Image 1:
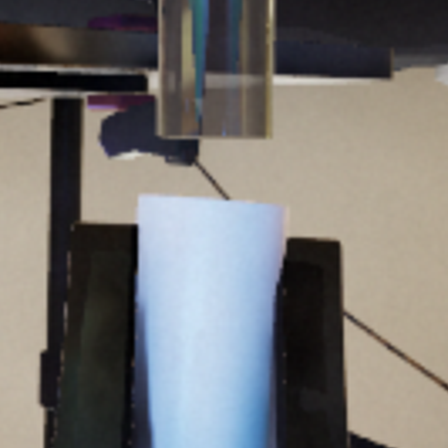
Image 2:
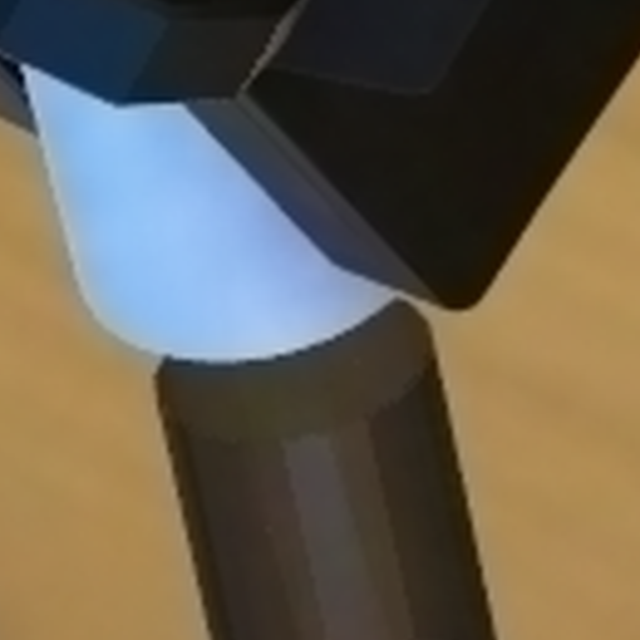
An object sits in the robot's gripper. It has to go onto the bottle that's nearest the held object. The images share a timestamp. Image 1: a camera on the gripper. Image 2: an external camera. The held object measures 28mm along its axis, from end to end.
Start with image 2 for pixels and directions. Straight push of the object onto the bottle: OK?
No. Tilt the object's back end 7 degrees away from the camera, pivoting on its leading end. Then push it straight on.
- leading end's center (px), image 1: (214, 200)
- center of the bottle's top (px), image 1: (215, 137)
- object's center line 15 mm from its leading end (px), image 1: (204, 338)
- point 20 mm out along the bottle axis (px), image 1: (213, 316)
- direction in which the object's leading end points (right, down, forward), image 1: [0.08, -0.98, 0.17]
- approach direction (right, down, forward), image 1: [0.01, -1.00, 0.06]
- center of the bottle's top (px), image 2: (293, 360)
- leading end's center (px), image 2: (260, 240)
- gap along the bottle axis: 7.1 mm
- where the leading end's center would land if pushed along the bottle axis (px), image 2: (287, 366)
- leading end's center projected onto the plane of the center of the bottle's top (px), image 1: (214, 137)
